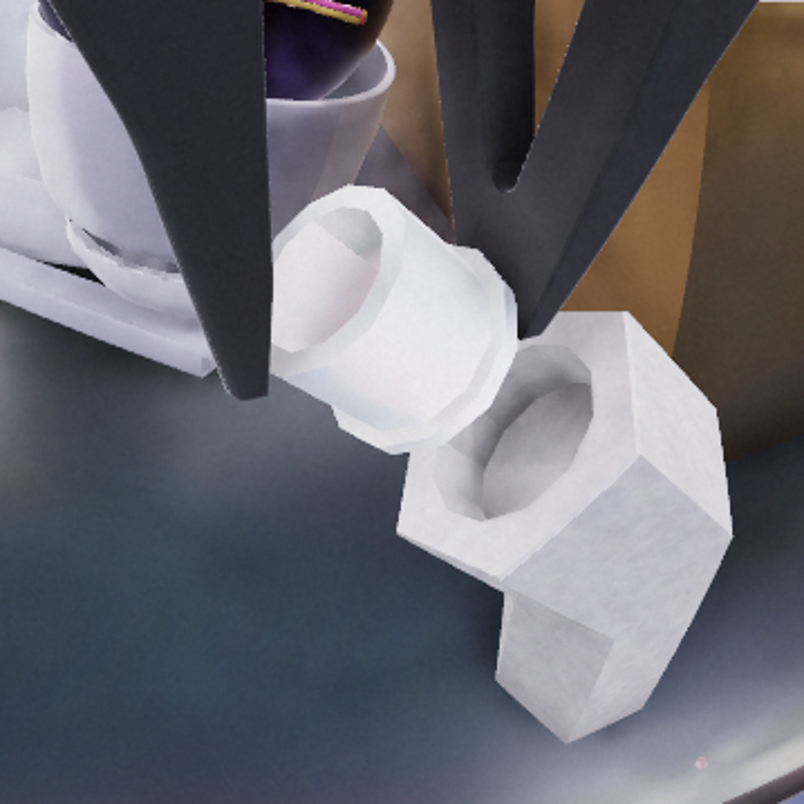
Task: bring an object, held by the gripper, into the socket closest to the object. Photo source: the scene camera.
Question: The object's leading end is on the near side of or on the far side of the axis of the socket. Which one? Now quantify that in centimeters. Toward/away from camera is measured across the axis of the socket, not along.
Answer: near side, 0.2 cm
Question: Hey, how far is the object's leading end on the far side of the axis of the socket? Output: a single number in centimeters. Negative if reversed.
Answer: -0.2
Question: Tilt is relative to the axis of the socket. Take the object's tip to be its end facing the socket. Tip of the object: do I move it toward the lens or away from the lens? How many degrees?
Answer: Toward the lens, 15°
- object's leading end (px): [422, 349]
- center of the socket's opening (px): [509, 428]
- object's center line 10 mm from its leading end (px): [365, 309]
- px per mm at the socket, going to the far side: 5.2
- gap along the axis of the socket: 1.8 cm
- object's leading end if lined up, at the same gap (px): [410, 352]
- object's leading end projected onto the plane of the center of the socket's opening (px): [521, 426]
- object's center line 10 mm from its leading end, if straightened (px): [357, 298]
